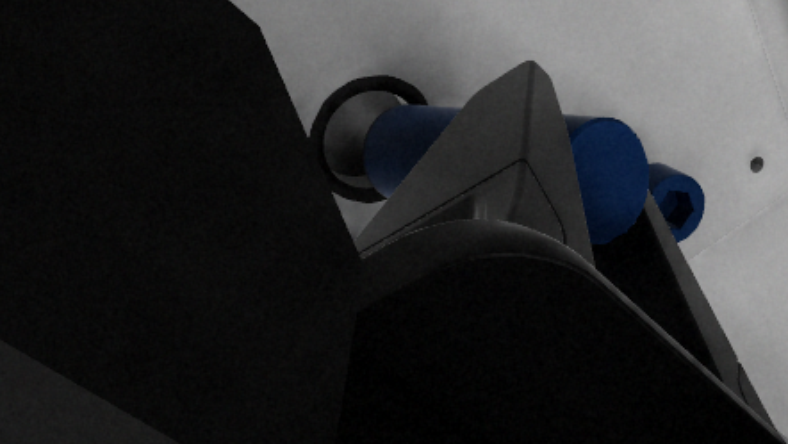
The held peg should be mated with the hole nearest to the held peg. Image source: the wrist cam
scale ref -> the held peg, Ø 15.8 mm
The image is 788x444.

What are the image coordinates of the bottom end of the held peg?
[403, 152]

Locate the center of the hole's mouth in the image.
[373, 140]

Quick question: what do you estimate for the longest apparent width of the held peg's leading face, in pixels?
97 px

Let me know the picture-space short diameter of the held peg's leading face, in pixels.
83 px

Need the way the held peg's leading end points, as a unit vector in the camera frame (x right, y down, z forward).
[-0.59, 0.00, 0.81]

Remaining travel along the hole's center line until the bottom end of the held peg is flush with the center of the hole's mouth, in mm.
4.9 mm

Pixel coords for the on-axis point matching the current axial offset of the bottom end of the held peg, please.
[382, 147]

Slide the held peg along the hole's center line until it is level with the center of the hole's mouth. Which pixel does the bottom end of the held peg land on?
[394, 144]

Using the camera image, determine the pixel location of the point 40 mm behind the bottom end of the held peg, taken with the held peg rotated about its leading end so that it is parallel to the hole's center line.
[505, 231]

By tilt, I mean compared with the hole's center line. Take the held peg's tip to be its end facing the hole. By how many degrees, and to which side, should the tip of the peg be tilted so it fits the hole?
12.0° to the right

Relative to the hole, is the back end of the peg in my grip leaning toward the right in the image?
Yes

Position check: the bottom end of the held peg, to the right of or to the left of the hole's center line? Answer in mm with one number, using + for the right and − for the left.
3.7

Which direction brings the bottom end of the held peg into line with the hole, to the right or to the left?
left

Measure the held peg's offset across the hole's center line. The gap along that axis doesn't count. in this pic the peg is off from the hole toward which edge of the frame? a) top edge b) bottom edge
b

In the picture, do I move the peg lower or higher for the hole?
Move it higher in the picture.

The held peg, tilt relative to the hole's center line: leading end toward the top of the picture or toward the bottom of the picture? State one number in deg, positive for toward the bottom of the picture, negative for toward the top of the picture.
9.0

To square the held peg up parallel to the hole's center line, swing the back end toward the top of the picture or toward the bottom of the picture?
down
